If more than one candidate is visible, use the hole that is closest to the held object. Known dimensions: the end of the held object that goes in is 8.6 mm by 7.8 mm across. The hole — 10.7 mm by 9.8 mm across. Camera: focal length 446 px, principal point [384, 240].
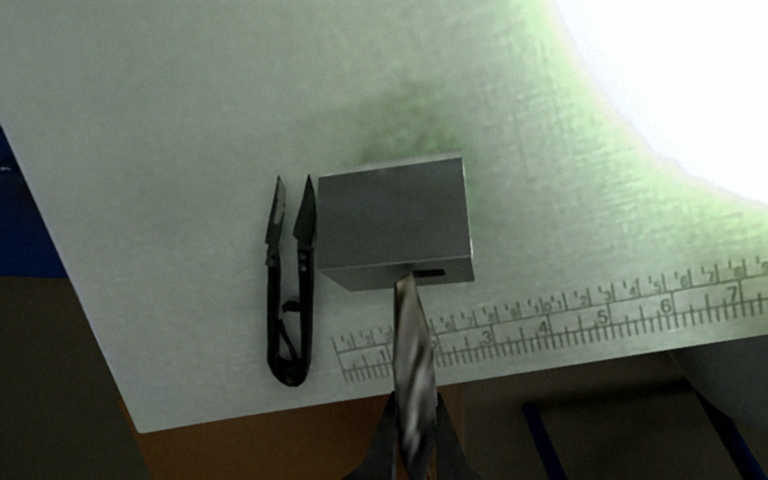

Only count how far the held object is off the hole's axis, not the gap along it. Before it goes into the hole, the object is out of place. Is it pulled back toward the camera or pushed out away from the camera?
Pulled back
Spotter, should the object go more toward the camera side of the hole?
No
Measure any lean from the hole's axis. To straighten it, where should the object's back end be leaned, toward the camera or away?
It should be leaned toward the camera.
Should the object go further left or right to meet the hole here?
right
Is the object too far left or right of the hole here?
left
